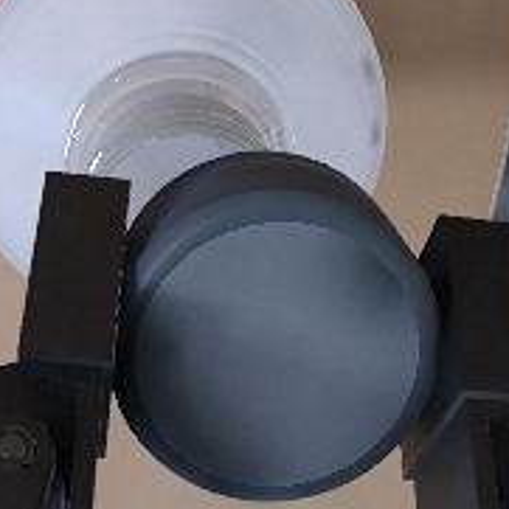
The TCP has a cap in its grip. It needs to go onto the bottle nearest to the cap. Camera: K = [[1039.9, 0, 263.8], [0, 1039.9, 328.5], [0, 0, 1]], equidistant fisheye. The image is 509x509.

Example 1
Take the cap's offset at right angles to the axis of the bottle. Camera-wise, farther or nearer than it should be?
Farther

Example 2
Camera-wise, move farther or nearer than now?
Nearer

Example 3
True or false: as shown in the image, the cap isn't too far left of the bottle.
True

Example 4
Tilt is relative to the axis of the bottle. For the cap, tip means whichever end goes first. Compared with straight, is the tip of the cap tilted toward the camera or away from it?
The tip is tilted 7° away from the camera.

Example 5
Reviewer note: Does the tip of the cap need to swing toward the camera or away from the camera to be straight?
The tip needs to swing 7° toward the camera.
